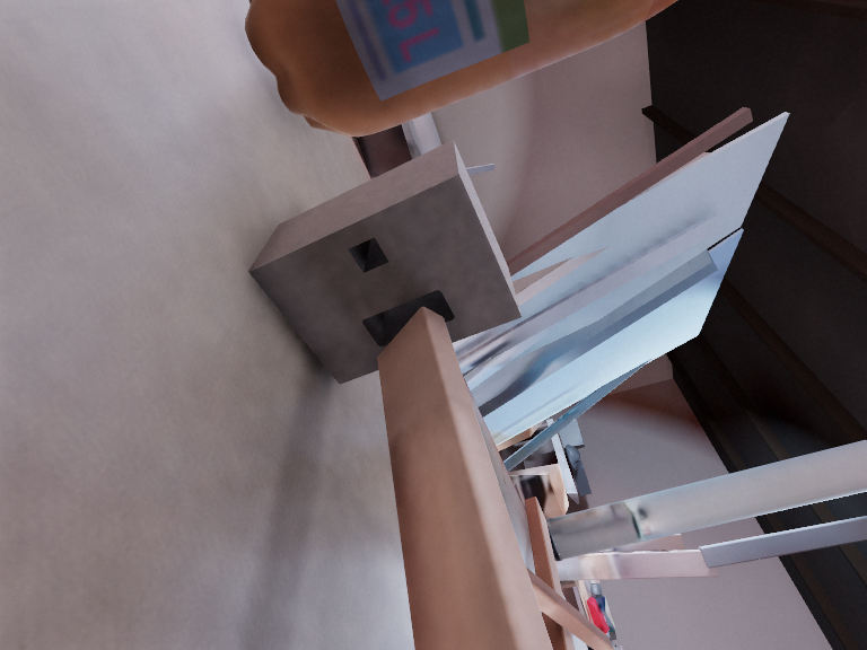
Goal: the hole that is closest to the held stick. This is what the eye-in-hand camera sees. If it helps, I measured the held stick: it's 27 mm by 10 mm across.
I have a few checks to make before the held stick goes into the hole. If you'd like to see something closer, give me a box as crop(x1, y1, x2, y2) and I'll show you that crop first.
crop(210, 260, 600, 650)
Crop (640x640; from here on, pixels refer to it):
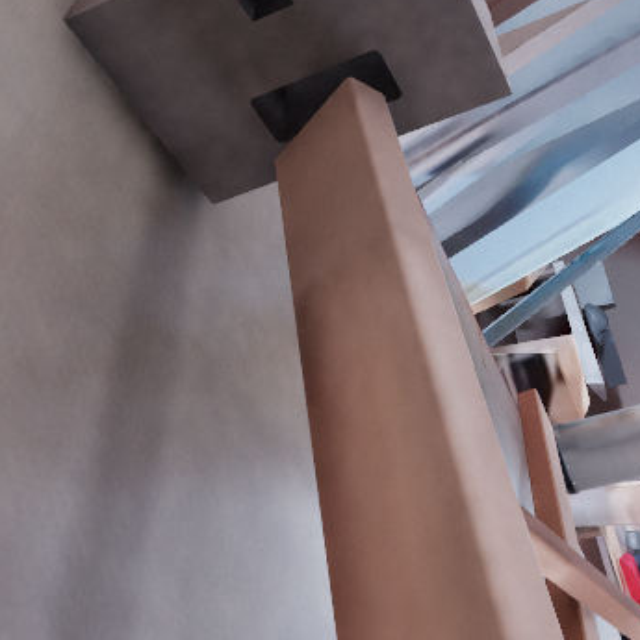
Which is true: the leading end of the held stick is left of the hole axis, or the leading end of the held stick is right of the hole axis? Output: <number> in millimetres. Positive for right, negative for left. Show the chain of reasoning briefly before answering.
Leading end at (328, 129), hole at (325, 98)
Gap along the axis ≈ 4.3 mm
Pushed straight in, it lands at (329, 117)
Its miss has a component of 4.3 px right
Scale that way ≈ 4.66 px/mm
Offset = 4.3 / 4.66 = 0.9 mm
Answer: 0.9
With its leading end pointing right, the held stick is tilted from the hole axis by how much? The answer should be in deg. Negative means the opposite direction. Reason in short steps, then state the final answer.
Leading end at (328, 129)
50 mm back along its center line: (371, 322)
If it were straight, that would be at (318, 321)
The difference has a component of 53.6 px right
At about 6.21 px/mm, that's 53.6 / 6.21 = 8.6 mm
Its back end leans asin(8.6 / 50) = 10° that way, so its leading end points left
Answer: -10
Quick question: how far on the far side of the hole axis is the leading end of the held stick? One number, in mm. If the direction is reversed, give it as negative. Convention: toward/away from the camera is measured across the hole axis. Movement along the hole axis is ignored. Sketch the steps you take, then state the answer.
Leading end at (328, 129), hole at (325, 98)
Gap along the axis ≈ 4.3 mm
Pushed straight in, it lands at (329, 117)
Its miss has a component of 18.8 px away from the camera
Scale that way ≈ 3.74 px/mm
Offset = 18.8 / 3.74 = 5.0 mm
Answer: 5.0
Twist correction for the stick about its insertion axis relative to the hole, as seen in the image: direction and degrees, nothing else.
clockwise 26°
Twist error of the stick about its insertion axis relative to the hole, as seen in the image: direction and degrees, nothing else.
counterclockwise 26°
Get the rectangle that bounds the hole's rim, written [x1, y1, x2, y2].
[248, 48, 404, 144]
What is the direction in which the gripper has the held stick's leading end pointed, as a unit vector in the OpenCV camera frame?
[-0.18, -0.60, 0.78]
